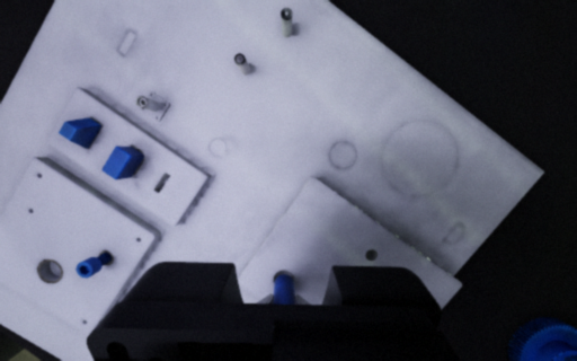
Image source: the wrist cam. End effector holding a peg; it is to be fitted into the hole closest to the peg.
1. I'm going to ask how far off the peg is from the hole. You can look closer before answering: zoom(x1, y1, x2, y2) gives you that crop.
zoom(210, 220, 330, 340)
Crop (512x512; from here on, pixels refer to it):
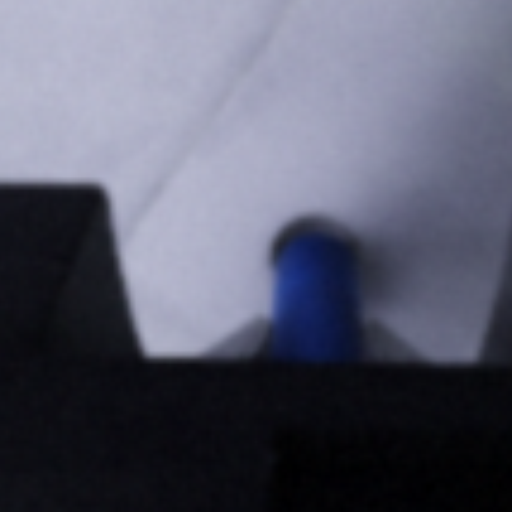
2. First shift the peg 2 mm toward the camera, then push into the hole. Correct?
Yes. It's already straight, so go ahead.
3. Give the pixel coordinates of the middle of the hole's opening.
(315, 258)
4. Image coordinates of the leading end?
(317, 272)
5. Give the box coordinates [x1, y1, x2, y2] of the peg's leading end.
[275, 231, 360, 312]
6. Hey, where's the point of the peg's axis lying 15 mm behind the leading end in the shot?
(316, 326)
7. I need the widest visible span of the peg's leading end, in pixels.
86
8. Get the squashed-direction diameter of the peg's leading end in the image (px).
80
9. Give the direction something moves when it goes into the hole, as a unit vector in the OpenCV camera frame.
[0.01, -0.12, 0.99]
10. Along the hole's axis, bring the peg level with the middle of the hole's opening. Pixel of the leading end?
(318, 266)
